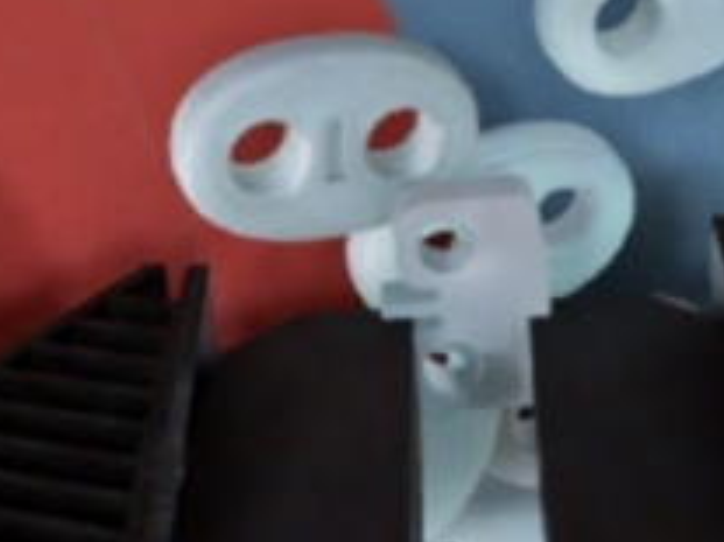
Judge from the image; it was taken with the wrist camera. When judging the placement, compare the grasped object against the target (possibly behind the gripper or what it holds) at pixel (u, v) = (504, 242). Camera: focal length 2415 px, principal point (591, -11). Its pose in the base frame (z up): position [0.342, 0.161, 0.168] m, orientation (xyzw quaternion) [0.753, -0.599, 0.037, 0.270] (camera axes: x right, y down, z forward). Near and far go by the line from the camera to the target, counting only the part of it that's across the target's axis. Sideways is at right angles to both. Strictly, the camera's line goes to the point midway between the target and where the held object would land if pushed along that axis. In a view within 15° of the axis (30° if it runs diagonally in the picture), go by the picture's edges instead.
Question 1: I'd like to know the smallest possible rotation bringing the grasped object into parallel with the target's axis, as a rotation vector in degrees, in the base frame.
[17, 7, 0]
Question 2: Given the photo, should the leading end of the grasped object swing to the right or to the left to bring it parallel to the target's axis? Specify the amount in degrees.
Left, 16°
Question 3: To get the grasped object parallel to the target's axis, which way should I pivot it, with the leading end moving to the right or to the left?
Left
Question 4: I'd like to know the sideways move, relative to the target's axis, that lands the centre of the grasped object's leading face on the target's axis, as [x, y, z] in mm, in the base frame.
[1.6, -4.5, 0.0]
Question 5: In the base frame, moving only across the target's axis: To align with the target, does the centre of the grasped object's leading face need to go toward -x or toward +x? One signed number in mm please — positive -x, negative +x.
-1.6
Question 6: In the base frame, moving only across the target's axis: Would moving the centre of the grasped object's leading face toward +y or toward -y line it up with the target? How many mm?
-y, 4.5 mm
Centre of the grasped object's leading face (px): (464, 283)
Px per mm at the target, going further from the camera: 10.8
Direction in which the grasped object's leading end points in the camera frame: [-0.07, -0.42, 0.91]
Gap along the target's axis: 4.5 mm
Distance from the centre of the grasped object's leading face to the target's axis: 4.8 mm
